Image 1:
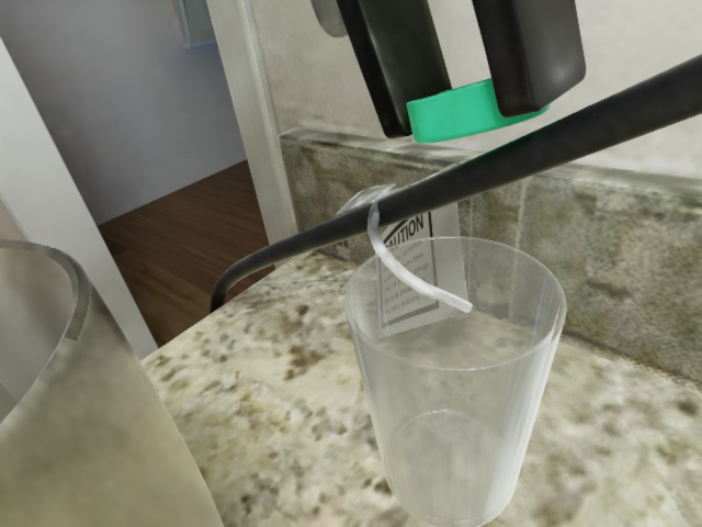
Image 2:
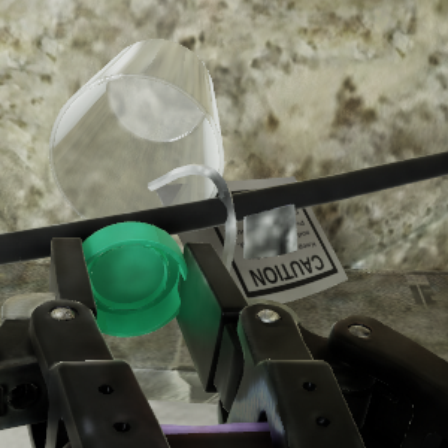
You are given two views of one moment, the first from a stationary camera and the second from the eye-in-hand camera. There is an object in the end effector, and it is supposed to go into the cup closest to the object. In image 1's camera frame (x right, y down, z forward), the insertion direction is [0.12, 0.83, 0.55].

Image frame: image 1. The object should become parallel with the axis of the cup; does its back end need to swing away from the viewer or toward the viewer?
Toward

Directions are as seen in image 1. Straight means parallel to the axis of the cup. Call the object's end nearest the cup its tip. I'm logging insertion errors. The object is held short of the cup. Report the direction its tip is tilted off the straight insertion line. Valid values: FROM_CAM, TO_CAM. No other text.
TO_CAM

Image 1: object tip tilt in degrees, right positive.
11

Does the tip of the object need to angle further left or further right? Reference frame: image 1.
Further left

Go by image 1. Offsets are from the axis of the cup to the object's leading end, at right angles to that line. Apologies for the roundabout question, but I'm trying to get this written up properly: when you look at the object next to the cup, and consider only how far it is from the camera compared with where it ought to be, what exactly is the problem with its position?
It's too far from the camera

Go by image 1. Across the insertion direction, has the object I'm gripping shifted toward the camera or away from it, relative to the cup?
It has shifted away from the camera.

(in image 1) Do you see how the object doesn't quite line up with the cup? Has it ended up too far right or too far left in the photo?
It's ended up too far right.

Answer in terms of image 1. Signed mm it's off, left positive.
-5.9 mm
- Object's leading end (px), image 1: (479, 126)
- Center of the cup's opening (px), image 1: (449, 289)
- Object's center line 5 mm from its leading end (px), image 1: (475, 104)
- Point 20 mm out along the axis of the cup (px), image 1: (449, 218)
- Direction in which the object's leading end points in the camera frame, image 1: [0.26, 0.91, 0.32]
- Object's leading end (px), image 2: (127, 270)
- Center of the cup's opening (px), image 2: (134, 160)
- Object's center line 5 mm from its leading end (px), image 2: (129, 281)
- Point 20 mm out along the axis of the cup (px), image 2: (125, 187)
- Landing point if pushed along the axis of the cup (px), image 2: (143, 212)
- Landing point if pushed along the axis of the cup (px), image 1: (473, 255)

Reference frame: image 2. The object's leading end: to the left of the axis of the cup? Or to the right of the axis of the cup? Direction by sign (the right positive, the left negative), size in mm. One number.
7.2

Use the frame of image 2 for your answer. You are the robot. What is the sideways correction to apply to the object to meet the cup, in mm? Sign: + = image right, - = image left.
-7.2 mm
